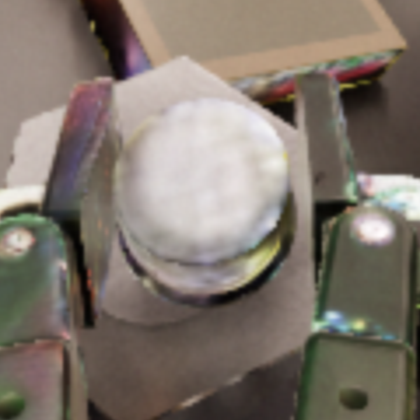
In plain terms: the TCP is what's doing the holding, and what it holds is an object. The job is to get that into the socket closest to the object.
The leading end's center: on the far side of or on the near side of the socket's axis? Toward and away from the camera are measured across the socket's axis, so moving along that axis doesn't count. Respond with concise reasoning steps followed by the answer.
Leading end at (207, 218), socket at (157, 225)
Gap along the axis ≈ 9.1 mm
Pushed straight in, it lands at (210, 232)
Its miss has a component of 23.5 px to the near side
Scale that way ≈ 5.27 px/mm
Offset = 23.5 / 5.27 = 4.5 mm
=> near side
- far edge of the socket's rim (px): (132, 141)
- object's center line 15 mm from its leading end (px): (201, 183)
